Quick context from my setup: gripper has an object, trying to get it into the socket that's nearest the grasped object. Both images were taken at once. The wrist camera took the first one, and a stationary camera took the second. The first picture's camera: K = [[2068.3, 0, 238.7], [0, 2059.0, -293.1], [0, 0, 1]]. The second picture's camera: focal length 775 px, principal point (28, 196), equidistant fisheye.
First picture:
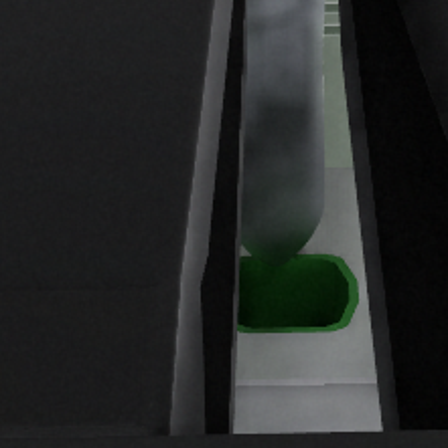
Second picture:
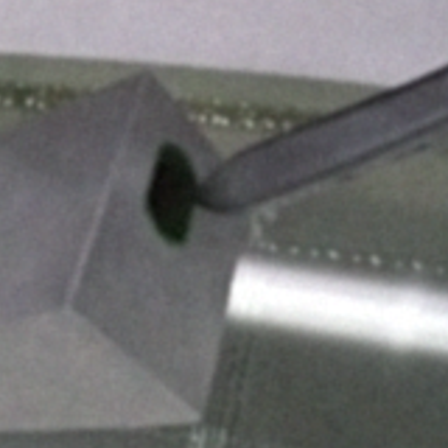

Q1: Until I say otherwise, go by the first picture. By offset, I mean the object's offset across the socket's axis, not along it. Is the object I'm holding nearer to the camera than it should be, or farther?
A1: It's farther than it should be.
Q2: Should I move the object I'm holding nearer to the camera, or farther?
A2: I should move it nearer.
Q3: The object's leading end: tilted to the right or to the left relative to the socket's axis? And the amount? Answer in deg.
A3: 0°
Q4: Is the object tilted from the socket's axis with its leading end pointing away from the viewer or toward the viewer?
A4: Away
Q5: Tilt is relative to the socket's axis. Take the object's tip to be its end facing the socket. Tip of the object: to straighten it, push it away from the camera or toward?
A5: Toward
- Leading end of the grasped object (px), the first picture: (276, 257)
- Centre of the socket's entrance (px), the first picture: (285, 293)
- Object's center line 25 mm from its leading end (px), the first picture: (276, 64)
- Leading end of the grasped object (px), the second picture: (197, 199)
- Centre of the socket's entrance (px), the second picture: (173, 192)
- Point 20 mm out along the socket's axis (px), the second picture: (345, 140)
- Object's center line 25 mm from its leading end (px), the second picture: (409, 120)
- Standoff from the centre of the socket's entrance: 1.3 mm
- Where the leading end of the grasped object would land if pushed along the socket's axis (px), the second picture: (187, 202)
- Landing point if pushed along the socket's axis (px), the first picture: (276, 267)
